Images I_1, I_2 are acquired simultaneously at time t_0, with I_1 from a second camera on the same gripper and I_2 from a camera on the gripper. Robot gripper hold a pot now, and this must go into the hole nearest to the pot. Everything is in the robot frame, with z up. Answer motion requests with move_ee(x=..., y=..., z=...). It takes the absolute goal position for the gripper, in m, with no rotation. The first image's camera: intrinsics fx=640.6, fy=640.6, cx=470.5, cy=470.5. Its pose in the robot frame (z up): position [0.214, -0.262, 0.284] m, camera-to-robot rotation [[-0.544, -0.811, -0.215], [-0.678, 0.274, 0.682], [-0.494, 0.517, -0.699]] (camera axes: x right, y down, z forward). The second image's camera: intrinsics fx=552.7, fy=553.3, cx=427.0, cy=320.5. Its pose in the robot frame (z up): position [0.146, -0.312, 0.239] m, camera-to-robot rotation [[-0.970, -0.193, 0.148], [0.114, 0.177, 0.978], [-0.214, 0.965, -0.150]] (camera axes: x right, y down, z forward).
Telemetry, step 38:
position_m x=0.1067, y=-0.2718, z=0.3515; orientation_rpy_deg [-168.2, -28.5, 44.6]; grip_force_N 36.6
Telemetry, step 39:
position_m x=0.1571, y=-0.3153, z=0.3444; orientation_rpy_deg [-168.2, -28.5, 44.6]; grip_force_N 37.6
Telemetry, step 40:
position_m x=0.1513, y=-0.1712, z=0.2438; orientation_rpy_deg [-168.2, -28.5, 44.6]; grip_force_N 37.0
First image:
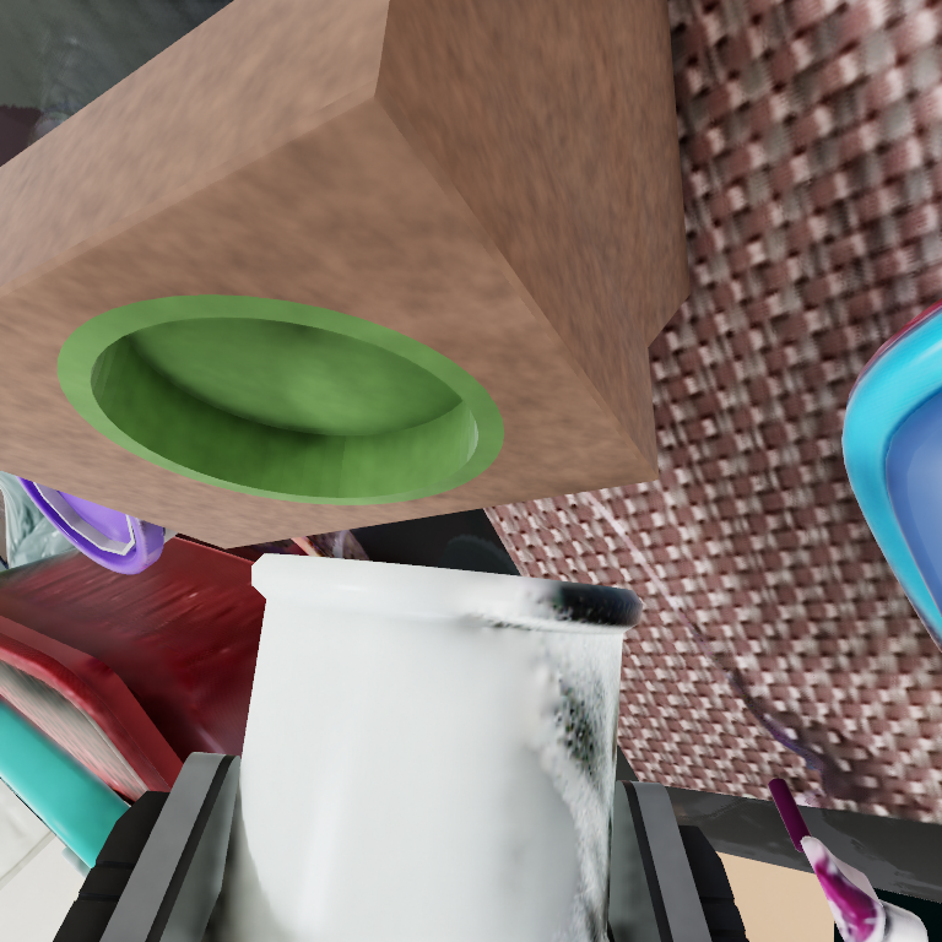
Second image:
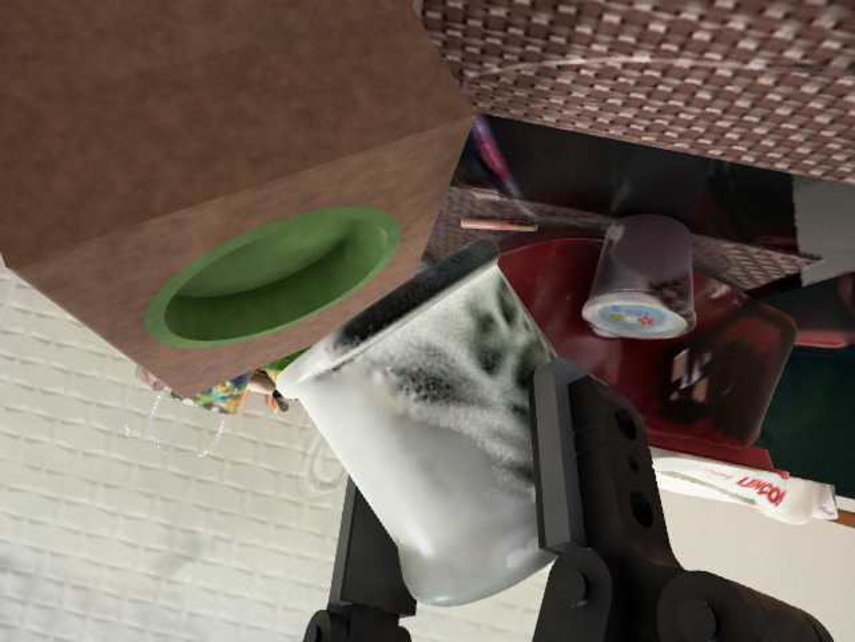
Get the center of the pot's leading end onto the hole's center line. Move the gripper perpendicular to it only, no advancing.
move_ee(x=0.1702, y=-0.1542, z=0.2592)
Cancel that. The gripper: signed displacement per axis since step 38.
x=0.0446, y=0.1006, z=-0.1077
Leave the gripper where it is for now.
move_ee(x=0.1513, y=-0.1712, z=0.2438)
